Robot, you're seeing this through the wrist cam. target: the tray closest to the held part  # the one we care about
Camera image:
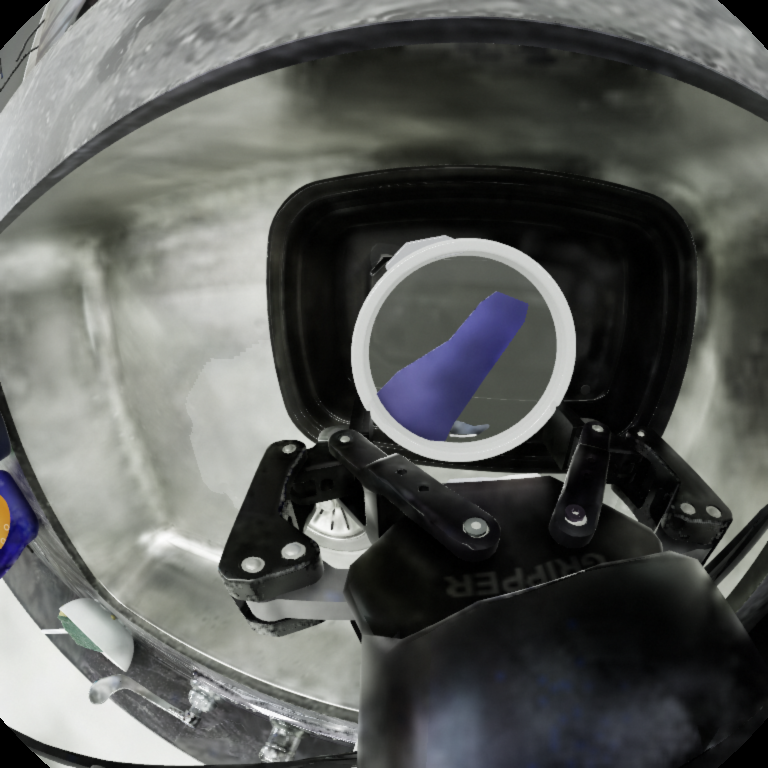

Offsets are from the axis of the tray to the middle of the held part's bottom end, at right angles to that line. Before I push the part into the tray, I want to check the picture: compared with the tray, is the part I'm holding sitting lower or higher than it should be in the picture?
lower
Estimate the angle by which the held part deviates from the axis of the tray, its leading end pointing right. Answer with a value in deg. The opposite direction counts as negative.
-12
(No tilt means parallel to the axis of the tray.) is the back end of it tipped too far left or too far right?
right
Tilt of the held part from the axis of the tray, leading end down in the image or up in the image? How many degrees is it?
Down, 2°
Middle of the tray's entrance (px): (486, 332)
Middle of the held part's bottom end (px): (463, 358)
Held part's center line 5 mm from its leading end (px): (465, 362)
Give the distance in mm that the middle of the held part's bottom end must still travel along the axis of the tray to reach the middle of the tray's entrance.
Can't tell exactly from nearly end-on: about 18 to 36 mm. A look from the side would help.
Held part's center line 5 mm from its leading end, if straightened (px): (462, 362)
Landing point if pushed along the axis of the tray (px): (464, 344)
